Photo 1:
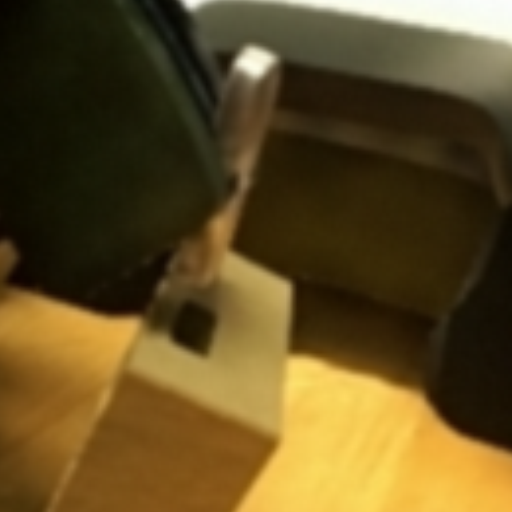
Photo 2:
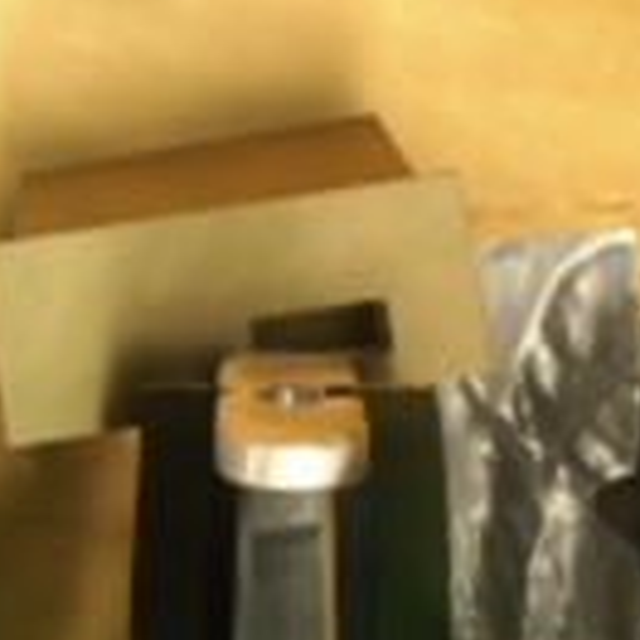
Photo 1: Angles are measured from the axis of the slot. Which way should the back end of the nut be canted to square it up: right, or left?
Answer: It should be canted right.

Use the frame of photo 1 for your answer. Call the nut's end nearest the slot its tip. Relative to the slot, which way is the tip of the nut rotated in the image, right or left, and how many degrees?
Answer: Right, 11 degrees

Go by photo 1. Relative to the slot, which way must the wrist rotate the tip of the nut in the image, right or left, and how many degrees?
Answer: Left, 11 degrees

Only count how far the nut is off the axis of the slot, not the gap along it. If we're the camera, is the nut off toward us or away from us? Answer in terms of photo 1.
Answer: away from us

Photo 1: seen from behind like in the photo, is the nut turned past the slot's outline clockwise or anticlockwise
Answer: clockwise

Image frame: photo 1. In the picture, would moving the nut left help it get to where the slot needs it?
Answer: No
